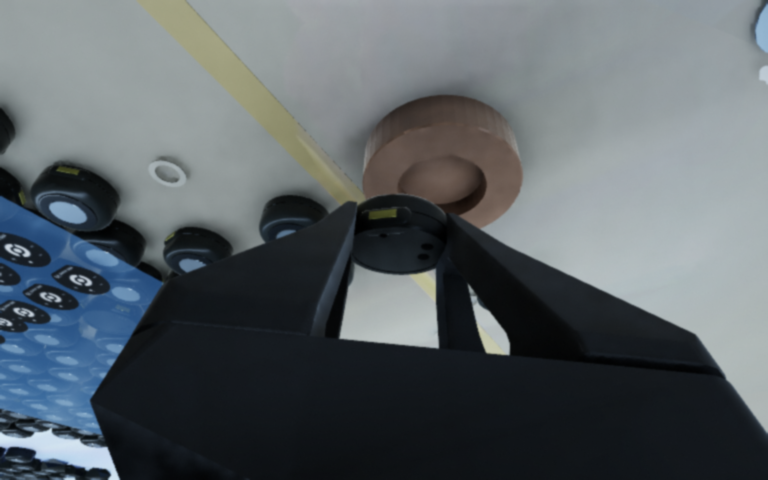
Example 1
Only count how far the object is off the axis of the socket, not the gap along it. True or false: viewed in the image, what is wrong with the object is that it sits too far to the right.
False
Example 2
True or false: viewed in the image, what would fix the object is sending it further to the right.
True
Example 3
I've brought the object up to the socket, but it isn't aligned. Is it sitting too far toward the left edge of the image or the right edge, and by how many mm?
The left edge, 13.8 mm
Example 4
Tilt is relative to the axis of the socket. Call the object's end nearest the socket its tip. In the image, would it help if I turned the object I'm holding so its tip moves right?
No
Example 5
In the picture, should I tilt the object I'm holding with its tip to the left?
Yes
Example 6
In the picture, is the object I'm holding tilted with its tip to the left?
No
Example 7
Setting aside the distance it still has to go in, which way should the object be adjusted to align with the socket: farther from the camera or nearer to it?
Farther
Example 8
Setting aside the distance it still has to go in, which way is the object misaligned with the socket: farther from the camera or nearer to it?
Nearer
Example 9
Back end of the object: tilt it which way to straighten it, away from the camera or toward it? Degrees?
Toward the camera, 9°
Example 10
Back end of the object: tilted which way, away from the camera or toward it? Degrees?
Away from the camera, 9°
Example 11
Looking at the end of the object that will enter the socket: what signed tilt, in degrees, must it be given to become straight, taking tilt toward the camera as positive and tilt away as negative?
-9°
